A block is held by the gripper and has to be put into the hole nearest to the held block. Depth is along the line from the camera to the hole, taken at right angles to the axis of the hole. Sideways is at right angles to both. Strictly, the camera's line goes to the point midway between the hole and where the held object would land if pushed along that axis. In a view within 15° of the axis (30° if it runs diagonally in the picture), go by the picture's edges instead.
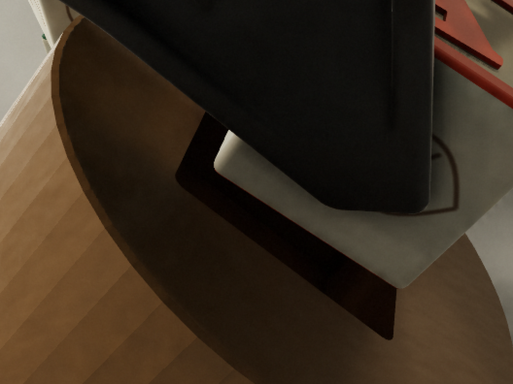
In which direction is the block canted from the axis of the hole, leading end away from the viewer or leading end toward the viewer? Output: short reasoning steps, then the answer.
If it were straight, the block would be seen about 65° from end-on
It's seen about 59° from end-on
Its tail end leans 65 - 59 = 6° toward the viewer, so its leading end points away from the viewer
Answer: away
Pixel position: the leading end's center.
(322, 172)
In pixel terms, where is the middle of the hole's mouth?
(301, 195)
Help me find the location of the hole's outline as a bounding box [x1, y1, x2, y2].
[172, 70, 402, 345]
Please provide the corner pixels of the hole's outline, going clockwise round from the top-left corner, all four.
(224, 70), (402, 206), (393, 345), (172, 180)
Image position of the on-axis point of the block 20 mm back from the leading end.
(412, 72)
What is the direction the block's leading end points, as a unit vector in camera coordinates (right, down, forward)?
[-0.45, 0.63, 0.63]
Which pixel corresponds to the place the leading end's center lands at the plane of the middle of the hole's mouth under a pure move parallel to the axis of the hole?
(301, 194)
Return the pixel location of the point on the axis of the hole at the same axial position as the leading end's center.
(322, 173)
